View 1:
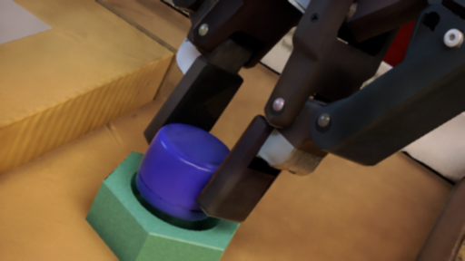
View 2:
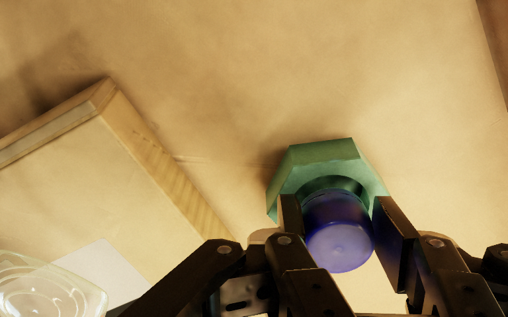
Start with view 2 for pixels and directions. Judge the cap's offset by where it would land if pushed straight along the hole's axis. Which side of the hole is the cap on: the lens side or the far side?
the far side
